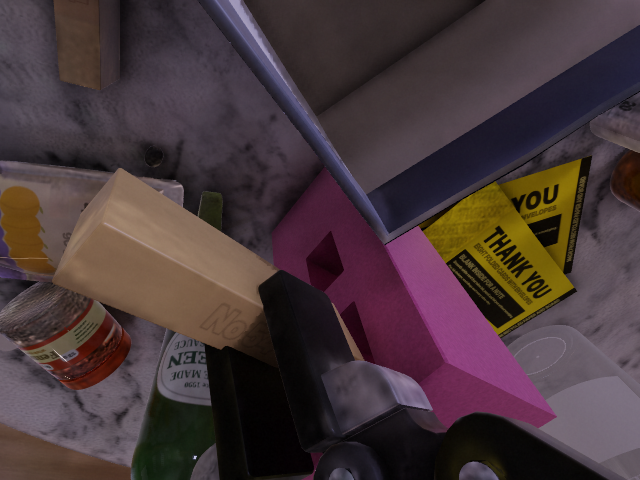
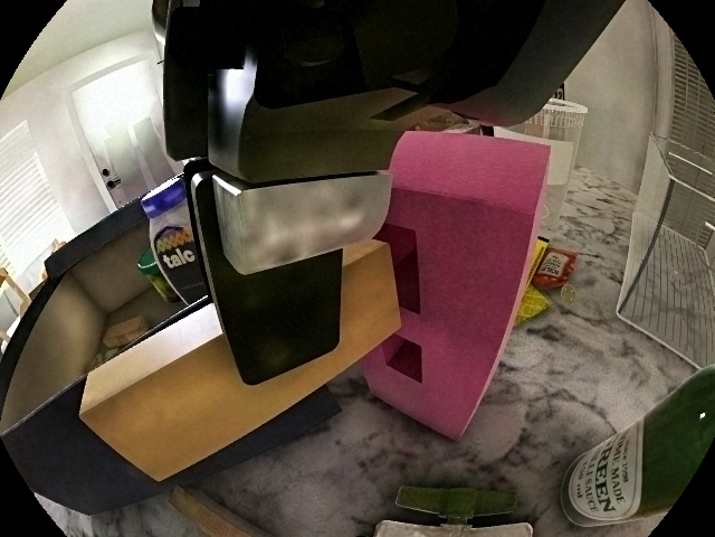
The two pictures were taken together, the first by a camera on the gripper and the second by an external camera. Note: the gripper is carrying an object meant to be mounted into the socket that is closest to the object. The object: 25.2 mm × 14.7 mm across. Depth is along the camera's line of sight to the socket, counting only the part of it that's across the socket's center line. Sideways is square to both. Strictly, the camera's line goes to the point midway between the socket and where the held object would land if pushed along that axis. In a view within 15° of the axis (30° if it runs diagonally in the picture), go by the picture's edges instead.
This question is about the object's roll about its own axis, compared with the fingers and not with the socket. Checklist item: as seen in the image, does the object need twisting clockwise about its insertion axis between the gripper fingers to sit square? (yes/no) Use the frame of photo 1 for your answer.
Yes
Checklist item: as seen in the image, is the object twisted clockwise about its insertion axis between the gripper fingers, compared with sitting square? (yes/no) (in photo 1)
No
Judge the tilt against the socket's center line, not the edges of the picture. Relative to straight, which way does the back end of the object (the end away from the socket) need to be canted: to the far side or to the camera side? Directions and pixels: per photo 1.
Far side
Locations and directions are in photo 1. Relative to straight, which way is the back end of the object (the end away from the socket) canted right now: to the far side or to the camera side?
Camera side
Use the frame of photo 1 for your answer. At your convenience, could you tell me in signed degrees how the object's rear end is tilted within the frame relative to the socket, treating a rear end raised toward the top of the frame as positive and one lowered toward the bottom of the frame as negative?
+3°
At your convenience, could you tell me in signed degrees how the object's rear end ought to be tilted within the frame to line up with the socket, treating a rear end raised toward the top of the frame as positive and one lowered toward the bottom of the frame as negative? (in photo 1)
-3°
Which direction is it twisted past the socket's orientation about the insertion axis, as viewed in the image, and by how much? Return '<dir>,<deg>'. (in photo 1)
counterclockwise,8
